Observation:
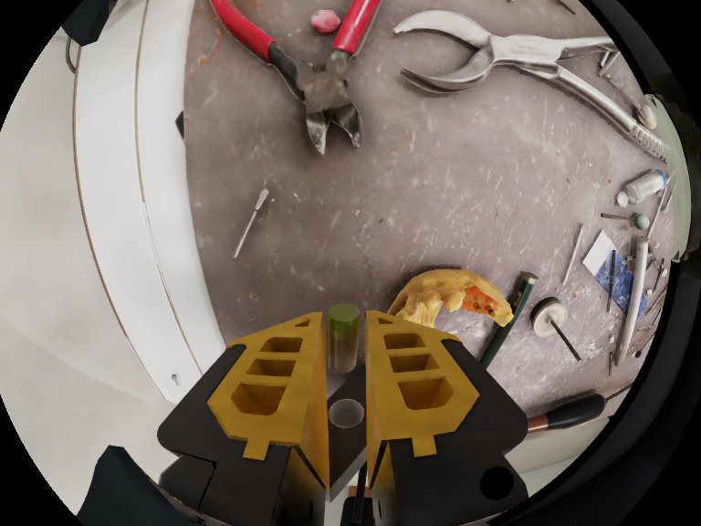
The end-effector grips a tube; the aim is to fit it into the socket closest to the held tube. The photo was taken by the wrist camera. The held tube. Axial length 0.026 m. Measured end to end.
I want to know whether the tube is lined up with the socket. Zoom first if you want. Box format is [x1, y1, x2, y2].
[260, 270, 440, 450]
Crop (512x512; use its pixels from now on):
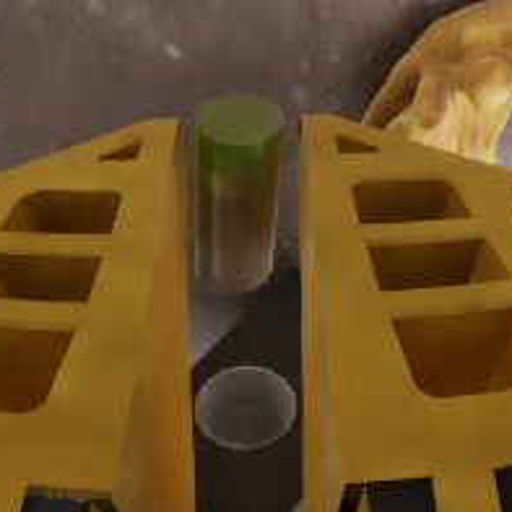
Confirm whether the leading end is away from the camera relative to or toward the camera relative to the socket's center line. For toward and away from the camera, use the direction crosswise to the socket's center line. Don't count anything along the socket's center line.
Away
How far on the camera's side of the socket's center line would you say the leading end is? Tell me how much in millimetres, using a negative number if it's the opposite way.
-4.8
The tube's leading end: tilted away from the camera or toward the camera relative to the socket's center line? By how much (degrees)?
Toward, 1.0°
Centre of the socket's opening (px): (245, 406)
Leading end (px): (233, 265)
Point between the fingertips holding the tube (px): (241, 140)
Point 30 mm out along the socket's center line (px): (251, 296)
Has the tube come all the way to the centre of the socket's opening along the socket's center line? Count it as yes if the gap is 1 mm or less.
No
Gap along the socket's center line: 31.4 mm
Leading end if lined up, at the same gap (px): (251, 290)
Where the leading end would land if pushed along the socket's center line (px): (230, 383)
